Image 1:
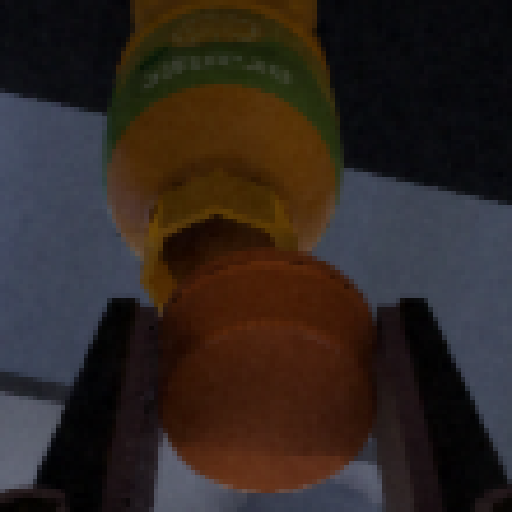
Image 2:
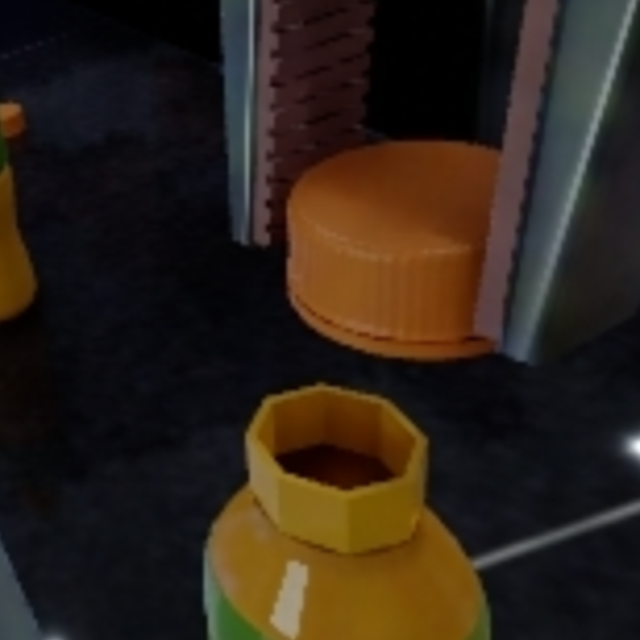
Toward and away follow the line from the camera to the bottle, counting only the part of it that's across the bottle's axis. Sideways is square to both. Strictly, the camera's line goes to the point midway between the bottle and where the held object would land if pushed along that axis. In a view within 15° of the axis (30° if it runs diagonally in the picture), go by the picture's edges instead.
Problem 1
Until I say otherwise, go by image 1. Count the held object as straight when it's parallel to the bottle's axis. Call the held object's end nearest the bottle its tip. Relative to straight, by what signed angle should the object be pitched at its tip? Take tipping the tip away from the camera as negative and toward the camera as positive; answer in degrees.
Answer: -3°

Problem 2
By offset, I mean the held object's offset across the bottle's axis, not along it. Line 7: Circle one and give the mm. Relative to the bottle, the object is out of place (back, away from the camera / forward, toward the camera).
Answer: Forward, toward the camera, 7.4 mm

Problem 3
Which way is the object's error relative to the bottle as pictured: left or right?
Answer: Right

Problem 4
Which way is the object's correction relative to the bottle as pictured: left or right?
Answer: Left

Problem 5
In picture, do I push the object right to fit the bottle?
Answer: No
